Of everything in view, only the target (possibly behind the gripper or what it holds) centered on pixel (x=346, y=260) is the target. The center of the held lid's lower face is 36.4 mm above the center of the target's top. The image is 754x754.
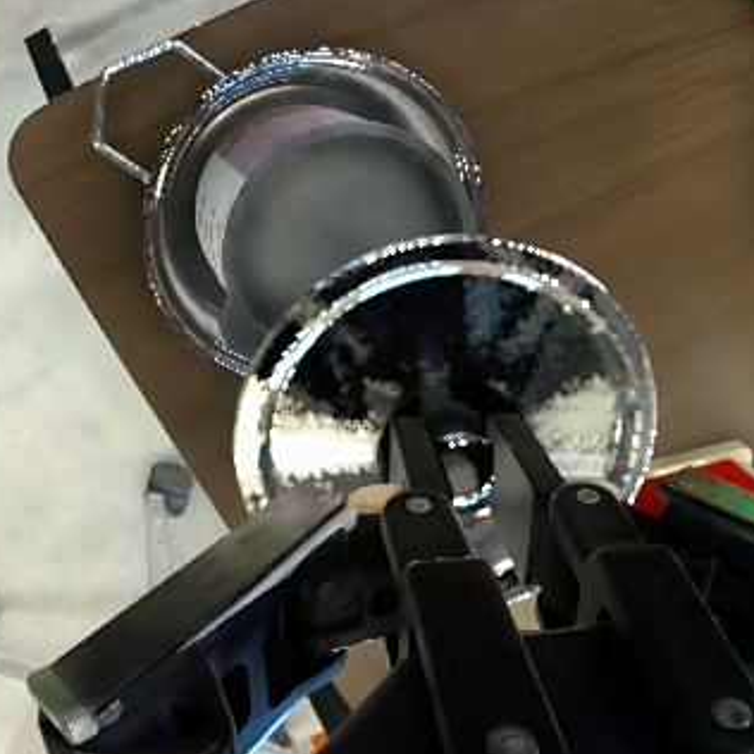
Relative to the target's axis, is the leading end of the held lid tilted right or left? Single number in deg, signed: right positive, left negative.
14

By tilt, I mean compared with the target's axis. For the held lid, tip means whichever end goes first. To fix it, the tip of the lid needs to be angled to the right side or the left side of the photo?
It needs to be angled to the left side.
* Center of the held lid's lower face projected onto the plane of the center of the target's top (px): (396, 379)
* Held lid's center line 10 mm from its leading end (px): (458, 466)

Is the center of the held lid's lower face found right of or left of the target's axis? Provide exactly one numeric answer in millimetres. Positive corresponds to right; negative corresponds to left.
14.7
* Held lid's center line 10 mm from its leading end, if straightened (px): (469, 466)
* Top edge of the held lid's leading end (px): (466, 263)

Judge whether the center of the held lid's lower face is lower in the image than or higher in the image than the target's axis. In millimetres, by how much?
Lower, 33.9 mm
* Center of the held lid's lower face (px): (451, 444)
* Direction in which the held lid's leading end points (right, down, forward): [-0.01, -0.48, 0.88]
